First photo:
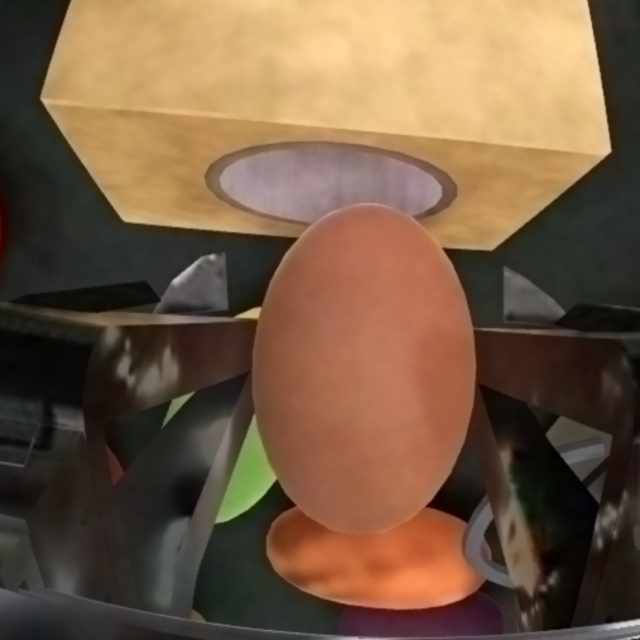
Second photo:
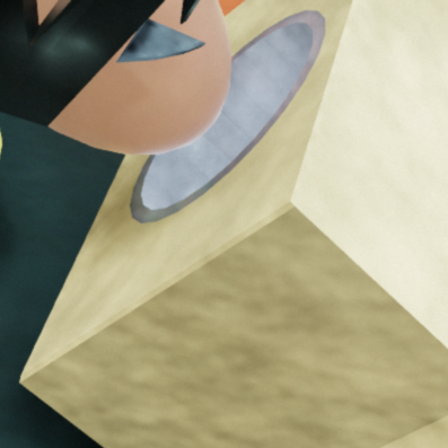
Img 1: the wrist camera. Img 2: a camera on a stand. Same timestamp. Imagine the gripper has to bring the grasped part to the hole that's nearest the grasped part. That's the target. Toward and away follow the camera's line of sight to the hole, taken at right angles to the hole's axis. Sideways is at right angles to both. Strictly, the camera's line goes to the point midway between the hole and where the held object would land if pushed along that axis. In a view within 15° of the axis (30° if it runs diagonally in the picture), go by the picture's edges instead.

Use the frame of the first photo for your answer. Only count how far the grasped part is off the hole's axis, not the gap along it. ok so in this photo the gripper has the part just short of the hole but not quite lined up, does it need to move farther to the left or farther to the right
farther to the left

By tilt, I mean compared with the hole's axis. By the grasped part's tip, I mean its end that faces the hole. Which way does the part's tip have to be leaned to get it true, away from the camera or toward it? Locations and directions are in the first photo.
Toward

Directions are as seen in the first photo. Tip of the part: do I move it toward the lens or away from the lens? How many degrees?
Toward the lens, 3°

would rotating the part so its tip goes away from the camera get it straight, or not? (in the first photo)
no
